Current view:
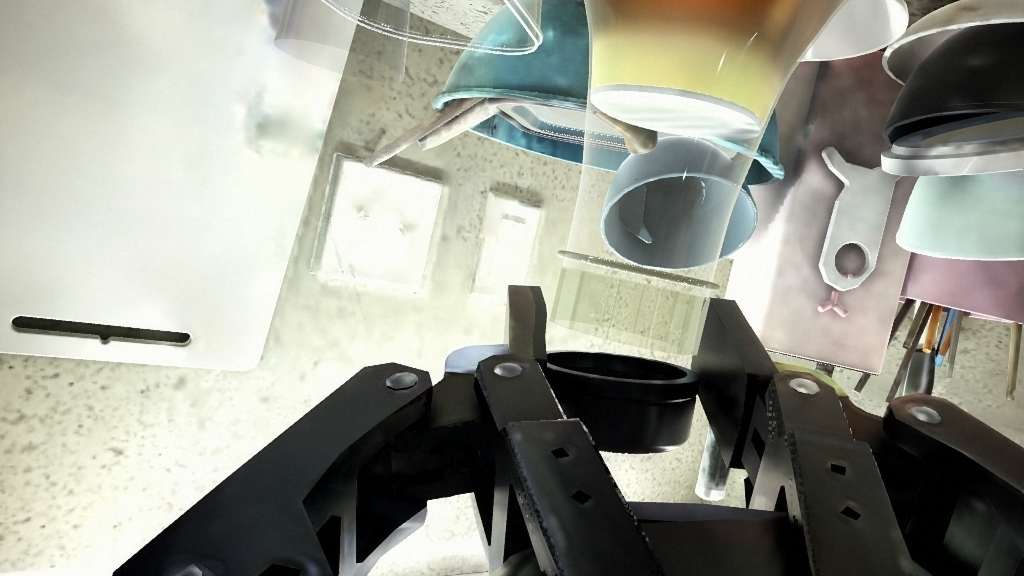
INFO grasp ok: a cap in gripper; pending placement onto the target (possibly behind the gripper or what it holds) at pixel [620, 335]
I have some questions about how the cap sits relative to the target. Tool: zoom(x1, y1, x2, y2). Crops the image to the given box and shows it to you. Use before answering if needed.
zoom(450, 200, 750, 500)
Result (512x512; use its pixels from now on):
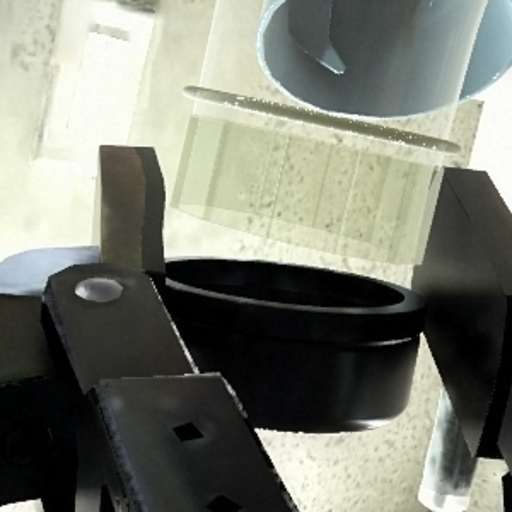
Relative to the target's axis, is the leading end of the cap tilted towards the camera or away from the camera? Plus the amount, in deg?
2° towards
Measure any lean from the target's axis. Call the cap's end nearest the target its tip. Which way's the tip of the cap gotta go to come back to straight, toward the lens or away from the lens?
Away
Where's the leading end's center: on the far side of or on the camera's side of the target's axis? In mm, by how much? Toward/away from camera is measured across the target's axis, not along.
Hard to tell from this view: somewhere between 8 mm to the camera's side and 4 mm to the far side. I'd look again from closer, or from another side.
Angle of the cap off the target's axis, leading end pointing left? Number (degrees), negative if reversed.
7
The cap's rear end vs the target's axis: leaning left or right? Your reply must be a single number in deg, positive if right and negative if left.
7
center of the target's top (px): (291, 231)
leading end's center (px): (279, 281)
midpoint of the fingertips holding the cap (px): (277, 220)
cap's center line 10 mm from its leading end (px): (271, 353)
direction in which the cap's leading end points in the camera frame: [0.10, -0.99, -0.06]
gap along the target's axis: 7 mm
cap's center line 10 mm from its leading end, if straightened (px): (262, 352)
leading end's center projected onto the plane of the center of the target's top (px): (291, 232)
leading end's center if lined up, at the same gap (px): (279, 280)
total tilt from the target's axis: 7°
